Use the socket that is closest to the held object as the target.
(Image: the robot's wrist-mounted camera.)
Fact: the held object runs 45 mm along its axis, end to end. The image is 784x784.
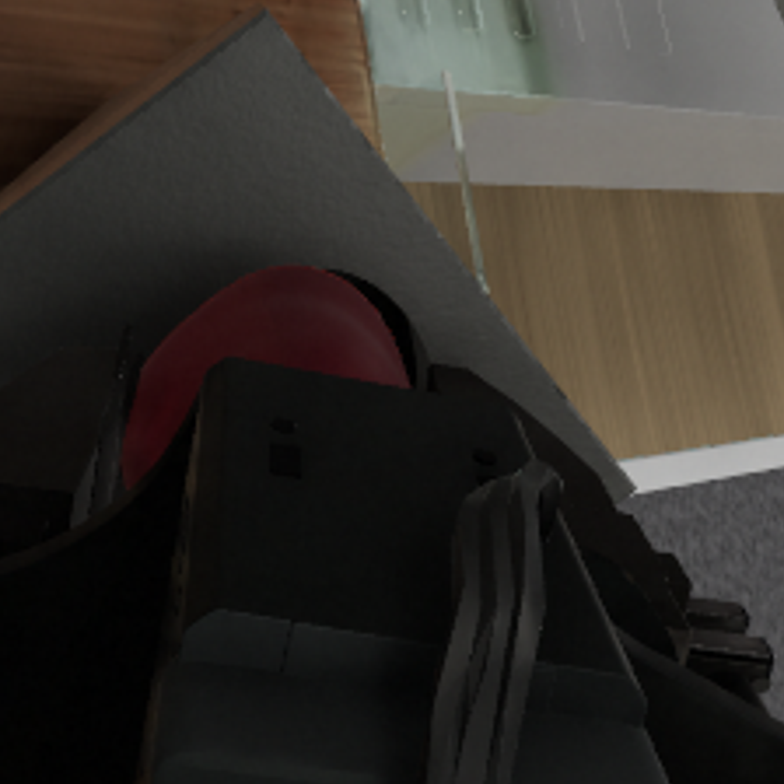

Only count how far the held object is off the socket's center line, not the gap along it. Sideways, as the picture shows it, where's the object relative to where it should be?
Too far left
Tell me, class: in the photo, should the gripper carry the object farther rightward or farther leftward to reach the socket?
It should carry it farther rightward.
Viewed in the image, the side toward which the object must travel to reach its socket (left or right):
Right
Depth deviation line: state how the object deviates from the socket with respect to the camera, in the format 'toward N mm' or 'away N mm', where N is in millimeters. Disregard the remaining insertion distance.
toward 3 mm
